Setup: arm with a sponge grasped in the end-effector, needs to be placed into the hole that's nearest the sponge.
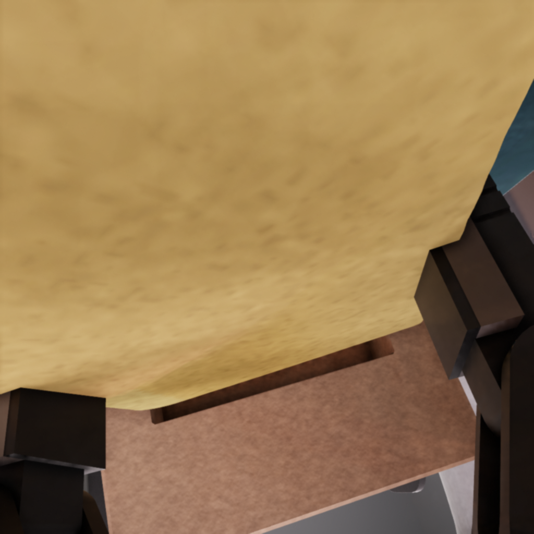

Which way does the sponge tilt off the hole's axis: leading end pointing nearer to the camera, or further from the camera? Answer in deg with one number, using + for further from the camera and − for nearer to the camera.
+6
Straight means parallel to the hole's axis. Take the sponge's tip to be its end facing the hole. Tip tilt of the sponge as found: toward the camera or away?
As found, the tip is tilted 6° away from the camera.
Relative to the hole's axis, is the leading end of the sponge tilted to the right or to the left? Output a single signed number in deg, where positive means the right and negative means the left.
+13
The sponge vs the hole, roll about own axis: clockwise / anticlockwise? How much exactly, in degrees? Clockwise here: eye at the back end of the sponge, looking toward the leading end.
1 degree clockwise
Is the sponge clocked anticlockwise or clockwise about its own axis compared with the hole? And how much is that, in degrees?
1 degree clockwise
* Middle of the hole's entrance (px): [266, 335]
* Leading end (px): [269, 312]
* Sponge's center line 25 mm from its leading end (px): [245, 282]
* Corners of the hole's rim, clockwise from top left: [133, 319], [362, 260], [400, 351], [152, 425]
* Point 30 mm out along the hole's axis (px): [271, 300]
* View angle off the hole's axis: 16 degrees
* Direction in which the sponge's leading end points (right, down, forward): [0.20, 0.34, 0.92]
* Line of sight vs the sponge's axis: 18 degrees
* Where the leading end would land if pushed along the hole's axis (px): [266, 335]
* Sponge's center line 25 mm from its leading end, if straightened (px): [275, 272]
